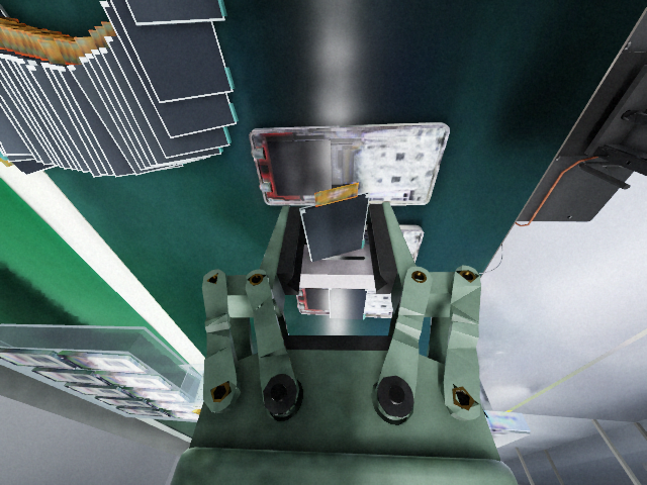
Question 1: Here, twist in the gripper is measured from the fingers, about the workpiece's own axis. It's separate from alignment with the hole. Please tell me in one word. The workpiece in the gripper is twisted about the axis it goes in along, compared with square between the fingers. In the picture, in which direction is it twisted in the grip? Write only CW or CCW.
CCW
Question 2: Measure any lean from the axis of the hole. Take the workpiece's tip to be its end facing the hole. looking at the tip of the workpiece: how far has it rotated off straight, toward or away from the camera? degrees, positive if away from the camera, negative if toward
-8.9°
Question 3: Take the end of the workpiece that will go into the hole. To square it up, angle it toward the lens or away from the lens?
Away from the lens
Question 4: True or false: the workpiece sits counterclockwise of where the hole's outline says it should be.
True.
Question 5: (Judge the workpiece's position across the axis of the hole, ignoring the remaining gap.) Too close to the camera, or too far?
Too far.
